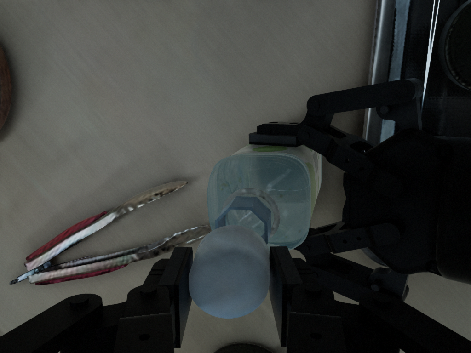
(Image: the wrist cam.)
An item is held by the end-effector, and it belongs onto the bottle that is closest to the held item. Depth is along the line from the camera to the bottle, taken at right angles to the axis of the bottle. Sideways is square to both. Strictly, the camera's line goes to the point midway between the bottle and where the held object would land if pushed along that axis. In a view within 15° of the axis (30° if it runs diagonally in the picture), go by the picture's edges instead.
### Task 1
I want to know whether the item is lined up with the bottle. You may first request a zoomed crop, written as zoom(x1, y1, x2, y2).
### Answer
zoom(160, 160, 310, 310)
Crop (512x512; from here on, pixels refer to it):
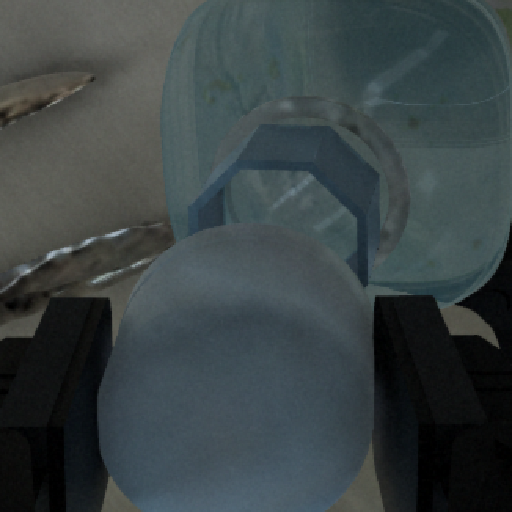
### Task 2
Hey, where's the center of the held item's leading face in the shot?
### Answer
(248, 337)
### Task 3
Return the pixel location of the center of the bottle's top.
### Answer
(278, 246)
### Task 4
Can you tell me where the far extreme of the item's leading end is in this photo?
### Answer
(203, 440)
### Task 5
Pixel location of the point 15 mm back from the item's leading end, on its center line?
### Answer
(248, 403)
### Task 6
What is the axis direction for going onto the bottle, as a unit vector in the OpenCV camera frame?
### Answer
[0.19, -0.25, 0.95]
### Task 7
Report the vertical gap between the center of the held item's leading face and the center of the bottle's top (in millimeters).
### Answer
21.8
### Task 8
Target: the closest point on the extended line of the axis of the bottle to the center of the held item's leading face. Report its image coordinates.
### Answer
(247, 313)
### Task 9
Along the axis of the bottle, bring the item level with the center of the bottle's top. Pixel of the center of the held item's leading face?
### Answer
(278, 267)
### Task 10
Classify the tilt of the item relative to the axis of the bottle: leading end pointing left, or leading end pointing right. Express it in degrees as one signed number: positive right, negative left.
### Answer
-12
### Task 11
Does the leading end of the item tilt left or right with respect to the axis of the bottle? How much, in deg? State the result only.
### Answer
12 deg left
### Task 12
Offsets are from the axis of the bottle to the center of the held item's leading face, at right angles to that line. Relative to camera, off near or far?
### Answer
Far
